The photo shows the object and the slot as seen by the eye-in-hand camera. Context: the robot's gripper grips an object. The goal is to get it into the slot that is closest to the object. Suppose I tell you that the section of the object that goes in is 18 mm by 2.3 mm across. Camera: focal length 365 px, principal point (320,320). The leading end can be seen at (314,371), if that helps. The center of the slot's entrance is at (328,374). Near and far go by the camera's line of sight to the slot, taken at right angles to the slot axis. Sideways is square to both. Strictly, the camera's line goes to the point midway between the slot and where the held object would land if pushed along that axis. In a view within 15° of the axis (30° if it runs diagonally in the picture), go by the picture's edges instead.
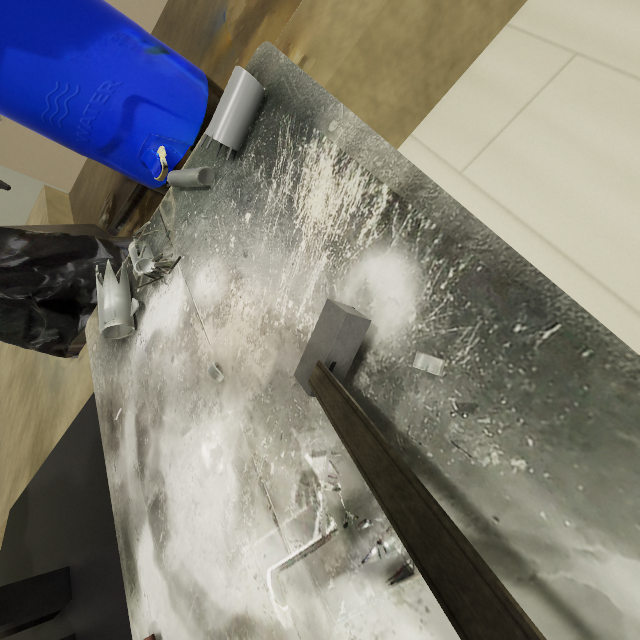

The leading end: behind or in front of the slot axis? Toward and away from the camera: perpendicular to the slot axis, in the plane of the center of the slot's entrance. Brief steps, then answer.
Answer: Leading end at (314,371), slot at (328,374)
Gap along the axis ≈ 2.4 mm
Pushed straight in, it lands at (312,369)
Its miss has a component of 14.1 px toward the viewer
Scale that way ≈ 1.2 px/mm
Offset = 14.1 / 1.2 = 11.8 mm
Answer: in front
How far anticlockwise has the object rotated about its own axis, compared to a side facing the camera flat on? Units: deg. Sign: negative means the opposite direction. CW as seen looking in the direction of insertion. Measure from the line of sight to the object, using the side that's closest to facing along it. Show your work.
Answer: Across its leading end, its midline runs from (308,383) to (319,359)
Square to the camera, that would run from (302,379) to (325,363)
So it's rolled about 35° anticlockwise
Answer: 35
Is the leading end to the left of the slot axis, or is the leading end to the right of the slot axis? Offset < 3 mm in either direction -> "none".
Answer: left
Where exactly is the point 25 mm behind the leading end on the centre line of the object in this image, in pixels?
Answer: (329,393)
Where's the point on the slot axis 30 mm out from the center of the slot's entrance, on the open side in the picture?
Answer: (350,399)
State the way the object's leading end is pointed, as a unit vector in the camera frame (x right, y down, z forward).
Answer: [-0.36, -0.39, 0.85]
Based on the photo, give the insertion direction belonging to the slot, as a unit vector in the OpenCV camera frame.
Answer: [-0.41, -0.36, 0.83]
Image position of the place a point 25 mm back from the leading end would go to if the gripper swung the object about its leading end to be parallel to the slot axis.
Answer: (331,392)
